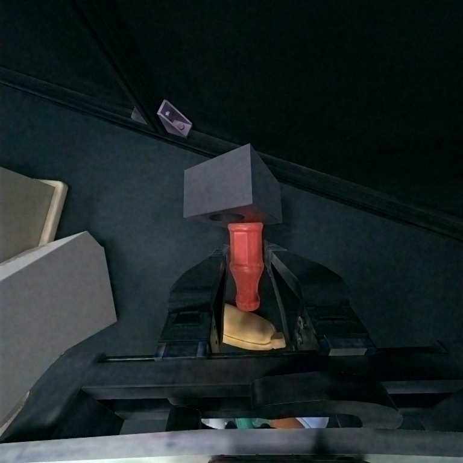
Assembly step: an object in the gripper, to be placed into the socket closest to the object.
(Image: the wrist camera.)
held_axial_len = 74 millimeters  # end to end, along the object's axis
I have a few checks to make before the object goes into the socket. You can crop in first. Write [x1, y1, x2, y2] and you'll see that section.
[160, 180, 320, 340]
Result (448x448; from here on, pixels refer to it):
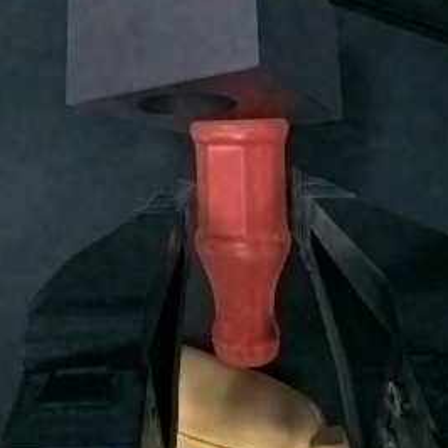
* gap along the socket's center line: 5.1 mm
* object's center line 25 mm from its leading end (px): (241, 199)
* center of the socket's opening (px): (186, 105)
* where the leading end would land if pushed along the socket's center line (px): (238, 103)

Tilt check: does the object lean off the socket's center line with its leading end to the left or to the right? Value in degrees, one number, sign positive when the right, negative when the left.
-1

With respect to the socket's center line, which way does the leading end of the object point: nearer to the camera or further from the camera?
nearer

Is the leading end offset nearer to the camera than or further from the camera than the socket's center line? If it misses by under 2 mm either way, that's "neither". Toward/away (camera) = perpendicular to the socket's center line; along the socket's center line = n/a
neither
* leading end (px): (238, 119)
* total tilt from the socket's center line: 12°
